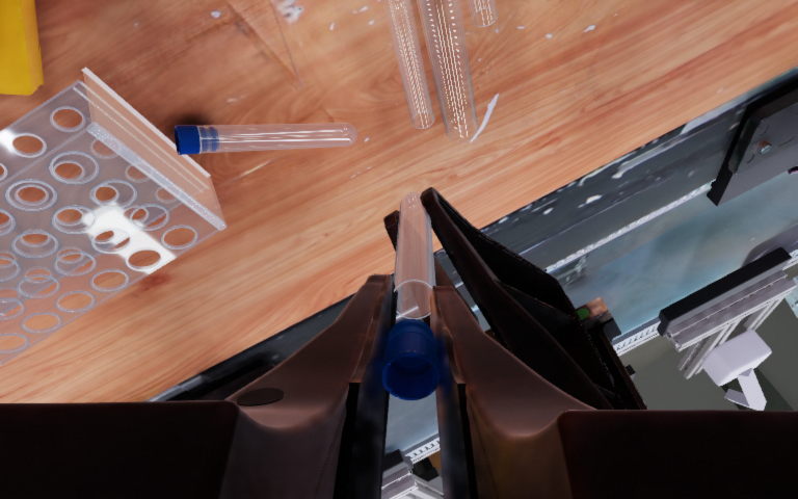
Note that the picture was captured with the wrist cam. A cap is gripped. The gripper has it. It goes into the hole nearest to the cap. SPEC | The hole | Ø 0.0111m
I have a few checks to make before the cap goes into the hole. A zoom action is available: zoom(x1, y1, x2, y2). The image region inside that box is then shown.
zoom(310, 250, 470, 410)
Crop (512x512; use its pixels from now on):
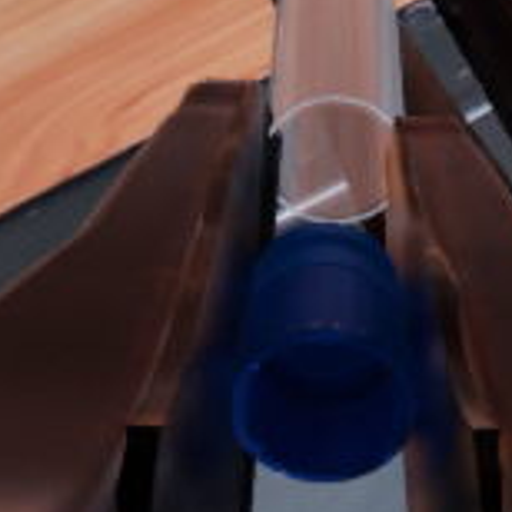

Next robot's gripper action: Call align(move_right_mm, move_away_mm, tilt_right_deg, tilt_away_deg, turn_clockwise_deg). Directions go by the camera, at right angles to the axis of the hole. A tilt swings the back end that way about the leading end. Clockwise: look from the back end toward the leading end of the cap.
align(0.6, -2.7, 0, 0, 0)

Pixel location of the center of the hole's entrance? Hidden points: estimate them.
x=334, y=161

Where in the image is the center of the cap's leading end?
x=325, y=272

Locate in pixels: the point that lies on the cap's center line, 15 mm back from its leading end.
x=323, y=393

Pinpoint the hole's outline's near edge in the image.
x=335, y=100

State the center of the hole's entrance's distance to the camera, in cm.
14.6 cm

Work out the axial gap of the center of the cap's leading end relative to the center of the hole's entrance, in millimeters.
12.4 mm

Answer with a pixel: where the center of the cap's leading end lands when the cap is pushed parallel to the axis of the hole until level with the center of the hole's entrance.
x=326, y=189

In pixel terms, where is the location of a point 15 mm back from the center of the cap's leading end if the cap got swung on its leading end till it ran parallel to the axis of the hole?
x=323, y=394
